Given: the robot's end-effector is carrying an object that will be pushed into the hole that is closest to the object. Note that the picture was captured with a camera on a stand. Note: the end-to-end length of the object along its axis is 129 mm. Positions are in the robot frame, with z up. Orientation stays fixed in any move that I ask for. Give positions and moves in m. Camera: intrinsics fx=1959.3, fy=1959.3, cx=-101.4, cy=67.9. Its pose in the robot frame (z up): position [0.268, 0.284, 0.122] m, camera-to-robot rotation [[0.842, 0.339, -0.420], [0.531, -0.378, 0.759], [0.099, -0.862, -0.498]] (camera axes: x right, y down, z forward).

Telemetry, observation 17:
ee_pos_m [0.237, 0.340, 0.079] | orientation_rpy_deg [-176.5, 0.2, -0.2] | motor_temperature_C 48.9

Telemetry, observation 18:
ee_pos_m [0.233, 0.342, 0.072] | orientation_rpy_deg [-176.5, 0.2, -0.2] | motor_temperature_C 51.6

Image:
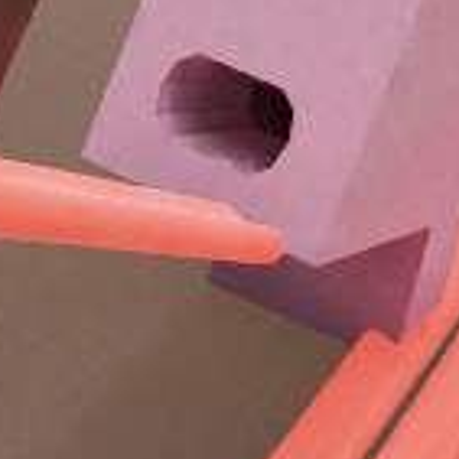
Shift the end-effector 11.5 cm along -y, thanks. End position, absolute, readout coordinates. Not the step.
[0.233, 0.227, 0.072]
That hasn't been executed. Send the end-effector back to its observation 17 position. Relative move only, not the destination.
[0.004, -0.002, 0.007]
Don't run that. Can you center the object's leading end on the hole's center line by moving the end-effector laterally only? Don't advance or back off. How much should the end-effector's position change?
[-0.006, 0.003, 0.006]
